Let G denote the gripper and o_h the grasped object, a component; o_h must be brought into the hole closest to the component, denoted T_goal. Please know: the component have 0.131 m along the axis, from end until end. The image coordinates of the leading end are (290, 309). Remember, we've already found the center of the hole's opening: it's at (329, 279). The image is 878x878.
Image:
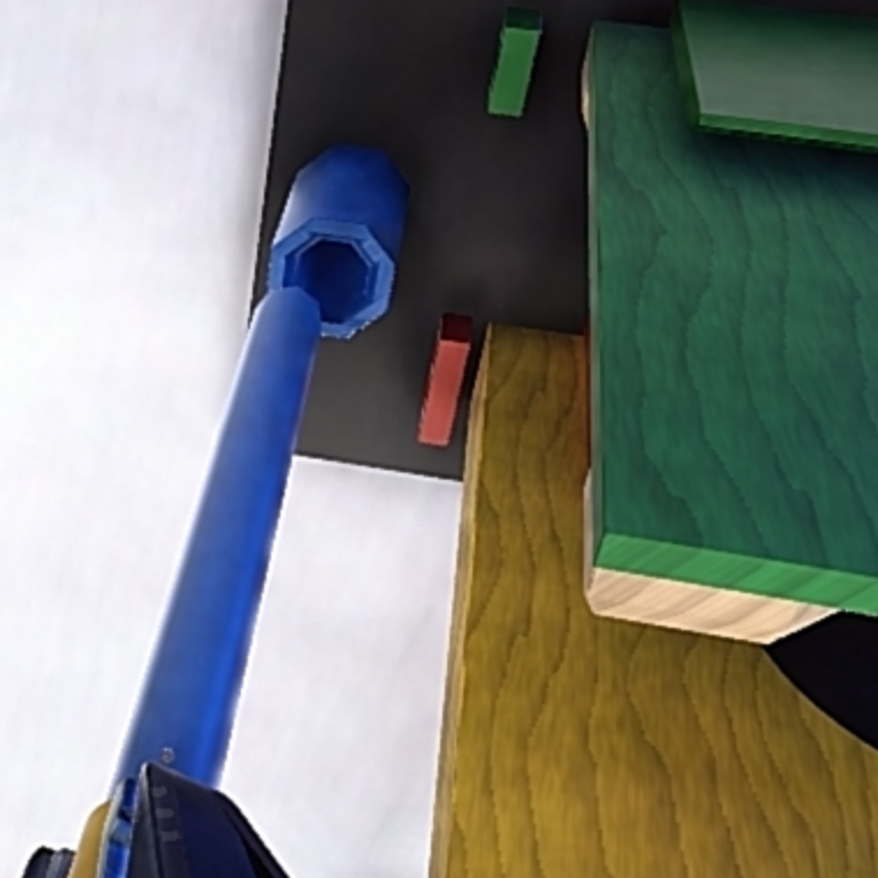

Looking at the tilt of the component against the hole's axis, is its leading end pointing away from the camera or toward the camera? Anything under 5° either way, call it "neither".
neither
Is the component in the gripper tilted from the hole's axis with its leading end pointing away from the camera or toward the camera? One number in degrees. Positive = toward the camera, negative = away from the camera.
-1.2
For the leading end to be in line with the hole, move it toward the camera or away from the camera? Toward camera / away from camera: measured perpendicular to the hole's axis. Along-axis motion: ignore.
Toward
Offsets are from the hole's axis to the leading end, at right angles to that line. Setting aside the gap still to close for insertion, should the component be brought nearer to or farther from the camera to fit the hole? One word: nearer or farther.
nearer
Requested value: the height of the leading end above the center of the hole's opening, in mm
8.9
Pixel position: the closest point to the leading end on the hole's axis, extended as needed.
(322, 305)
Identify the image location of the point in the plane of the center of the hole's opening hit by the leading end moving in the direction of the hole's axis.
(298, 283)
